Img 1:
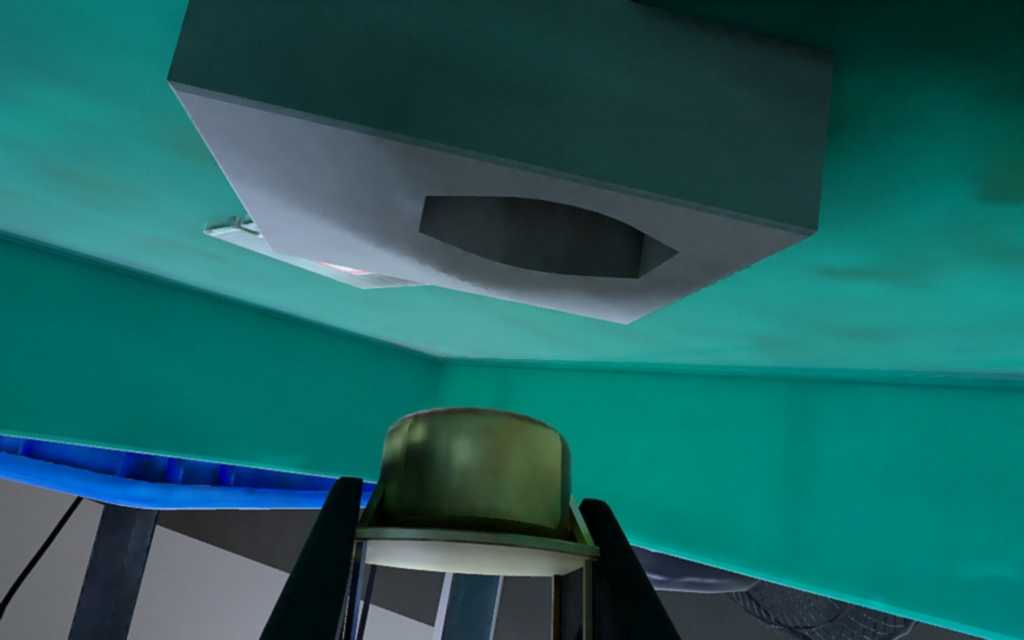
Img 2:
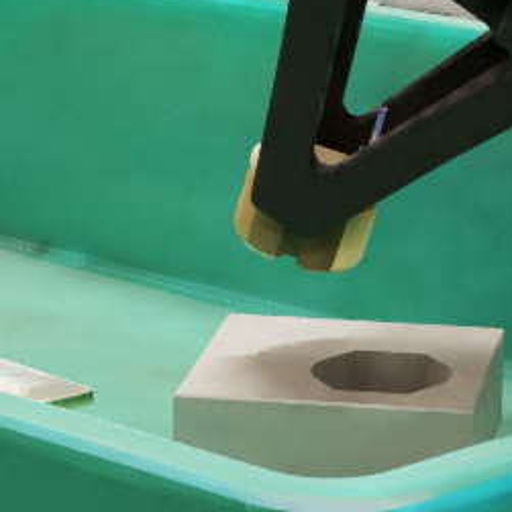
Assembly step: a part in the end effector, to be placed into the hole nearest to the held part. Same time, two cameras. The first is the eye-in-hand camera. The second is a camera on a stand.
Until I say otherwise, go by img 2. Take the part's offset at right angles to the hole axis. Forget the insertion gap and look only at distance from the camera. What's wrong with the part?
Too far from the camera.

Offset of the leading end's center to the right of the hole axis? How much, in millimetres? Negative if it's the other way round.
-17.9

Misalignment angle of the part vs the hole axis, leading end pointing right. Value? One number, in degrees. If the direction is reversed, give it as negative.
-16

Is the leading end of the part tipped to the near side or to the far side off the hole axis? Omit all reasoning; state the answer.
far side
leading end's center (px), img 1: (477, 431)
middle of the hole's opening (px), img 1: (542, 241)
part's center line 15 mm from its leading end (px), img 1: (469, 540)
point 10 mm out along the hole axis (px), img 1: (528, 319)
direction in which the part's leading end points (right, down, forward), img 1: [0.04, -0.89, 0.45]
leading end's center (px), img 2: (294, 249)
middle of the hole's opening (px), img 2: (381, 371)
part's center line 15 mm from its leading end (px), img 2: (315, 181)
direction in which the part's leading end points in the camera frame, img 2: [-0.27, 0.89, 0.37]
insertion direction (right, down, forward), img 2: [-0.01, 0.96, 0.26]
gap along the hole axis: 23.7 mm
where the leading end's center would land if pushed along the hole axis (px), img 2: (292, 364)
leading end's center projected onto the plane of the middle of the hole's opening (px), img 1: (505, 272)

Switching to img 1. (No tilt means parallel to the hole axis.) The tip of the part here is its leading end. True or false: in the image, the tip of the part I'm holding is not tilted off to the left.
False

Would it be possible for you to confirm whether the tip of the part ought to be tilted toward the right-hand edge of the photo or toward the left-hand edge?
It ought to be tilted toward the right-hand edge.
